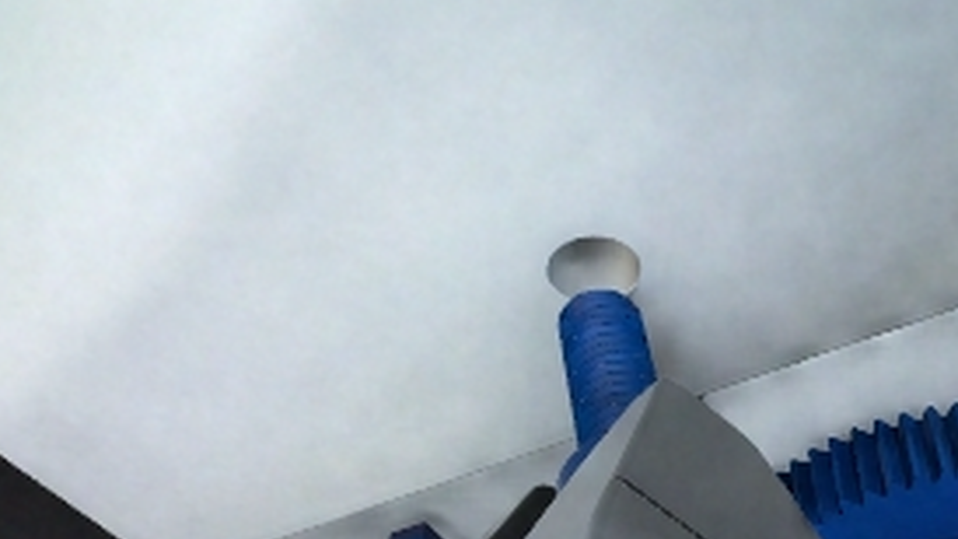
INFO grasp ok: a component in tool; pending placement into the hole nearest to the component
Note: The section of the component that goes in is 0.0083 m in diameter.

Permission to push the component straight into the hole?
Not yet. Tilt the component's back end 6.3° left and 5.4° to the far side, pivoting on its leading end. Shift the component 3.4 mm to the near side. Then slide it straight in.
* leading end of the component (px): (599, 320)
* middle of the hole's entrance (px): (593, 271)
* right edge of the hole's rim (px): (639, 270)
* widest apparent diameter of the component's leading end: 84 px
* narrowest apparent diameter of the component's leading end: 62 px
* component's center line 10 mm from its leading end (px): (613, 392)
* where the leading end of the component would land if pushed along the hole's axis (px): (599, 295)
